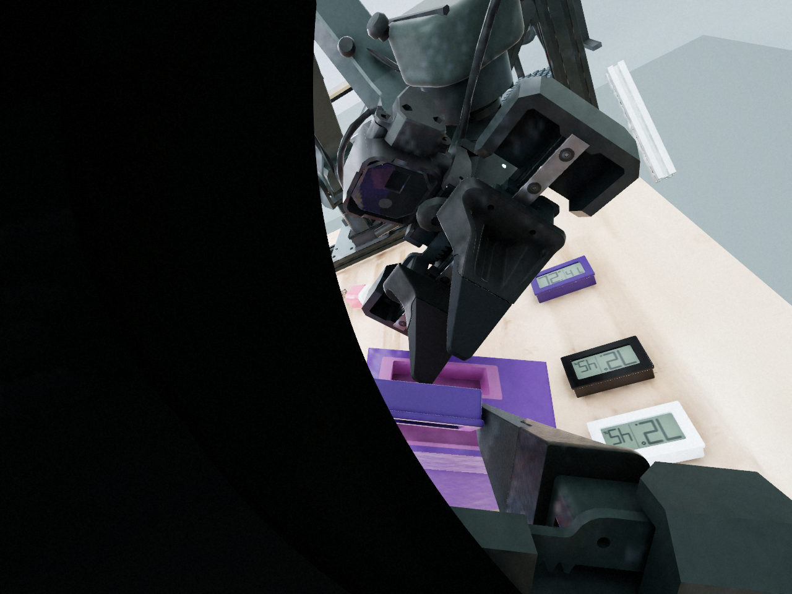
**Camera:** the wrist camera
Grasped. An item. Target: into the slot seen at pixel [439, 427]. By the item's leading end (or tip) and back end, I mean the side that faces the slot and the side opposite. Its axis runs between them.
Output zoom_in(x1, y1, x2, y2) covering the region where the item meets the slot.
zoom_in(220, 230, 550, 560)
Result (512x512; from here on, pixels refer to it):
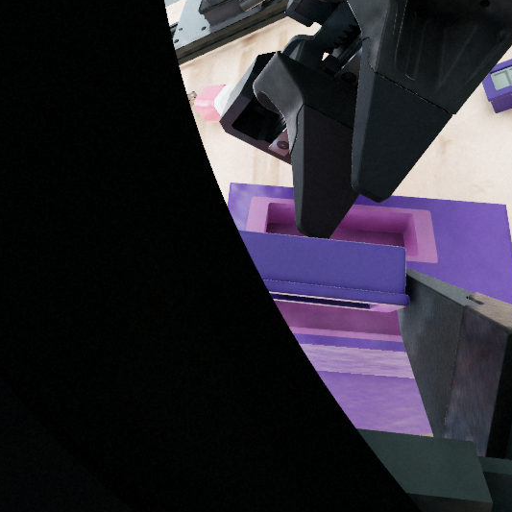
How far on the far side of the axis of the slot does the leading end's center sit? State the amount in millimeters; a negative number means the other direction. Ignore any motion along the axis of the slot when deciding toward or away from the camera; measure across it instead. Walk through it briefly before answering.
Leading end at (296, 277), slot at (339, 305)
Gap along the axis ≈ 41.1 mm
Pushed straight in, it lands at (288, 316)
Its miss has a component of 26.8 px towards the camera
Scale that way ≈ 2.74 px/mm
Offset = 26.8 / 2.74 = 9.8 mm
Final answer: -9.8
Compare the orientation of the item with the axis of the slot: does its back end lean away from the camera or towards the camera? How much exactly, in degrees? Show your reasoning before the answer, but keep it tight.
If it were straight, the item would be seen about 20° from end-on
It's seen about 6° from end-on
Its back end leans 20 - 6 = 14° towards the camera, so its leading end points away from the camera
Final answer: towards, 14 degrees
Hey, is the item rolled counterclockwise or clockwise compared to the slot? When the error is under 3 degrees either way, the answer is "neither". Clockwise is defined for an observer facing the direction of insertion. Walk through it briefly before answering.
Across its leading end, its midline runs from (204, 267) to (390, 287)
Matched to the slot, that would run from (204, 270) to (390, 284)
So it's rolled about 2° clockwise
Final answer: neither
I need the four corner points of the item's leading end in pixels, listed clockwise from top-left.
(207, 243), (390, 262), (388, 312), (200, 292)
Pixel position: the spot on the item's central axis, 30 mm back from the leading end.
(299, 265)
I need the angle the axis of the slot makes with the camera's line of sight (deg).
18 degrees
